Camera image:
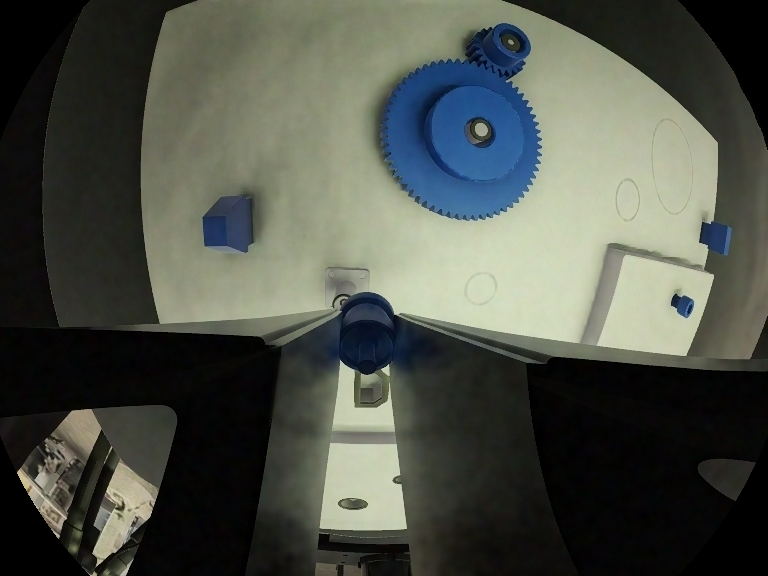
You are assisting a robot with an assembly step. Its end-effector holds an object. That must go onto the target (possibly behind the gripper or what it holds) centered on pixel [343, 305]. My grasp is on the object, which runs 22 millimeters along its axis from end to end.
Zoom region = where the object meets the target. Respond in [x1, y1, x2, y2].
[280, 220, 450, 390]
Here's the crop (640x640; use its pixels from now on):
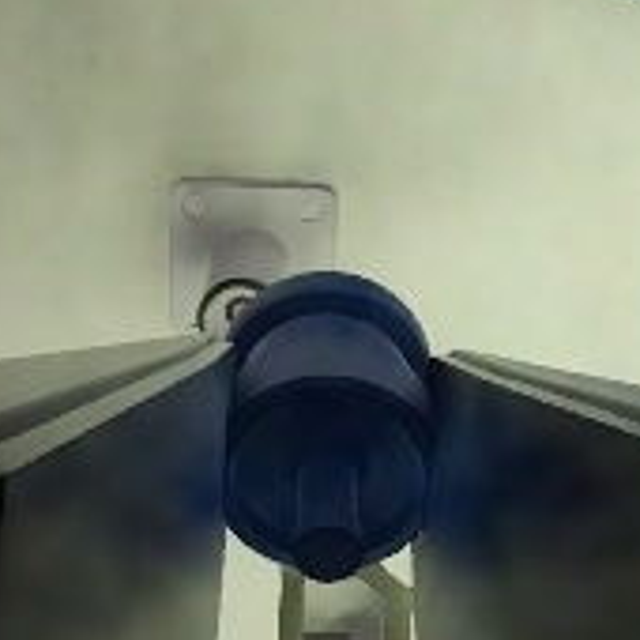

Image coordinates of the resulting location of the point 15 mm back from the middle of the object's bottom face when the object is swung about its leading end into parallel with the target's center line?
(326, 480)

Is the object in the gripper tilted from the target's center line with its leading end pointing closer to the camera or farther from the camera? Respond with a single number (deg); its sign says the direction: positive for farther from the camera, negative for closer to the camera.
0

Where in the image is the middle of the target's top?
(240, 322)

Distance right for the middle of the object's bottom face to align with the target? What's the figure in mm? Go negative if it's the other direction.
-7

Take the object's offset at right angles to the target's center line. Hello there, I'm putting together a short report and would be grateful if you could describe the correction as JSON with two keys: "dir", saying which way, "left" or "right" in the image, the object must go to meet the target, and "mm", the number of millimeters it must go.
{"dir": "left", "mm": 7}

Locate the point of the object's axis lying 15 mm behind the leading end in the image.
(327, 480)

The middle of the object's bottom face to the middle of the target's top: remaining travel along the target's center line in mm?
24 mm

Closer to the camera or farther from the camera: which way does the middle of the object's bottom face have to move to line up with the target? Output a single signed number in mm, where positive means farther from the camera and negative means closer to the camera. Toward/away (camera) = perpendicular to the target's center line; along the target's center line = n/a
8

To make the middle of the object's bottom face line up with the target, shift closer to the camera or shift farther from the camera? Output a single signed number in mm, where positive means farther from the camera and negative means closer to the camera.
8

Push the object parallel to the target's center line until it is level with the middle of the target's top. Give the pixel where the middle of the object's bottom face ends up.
(325, 248)

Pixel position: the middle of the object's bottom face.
(325, 365)
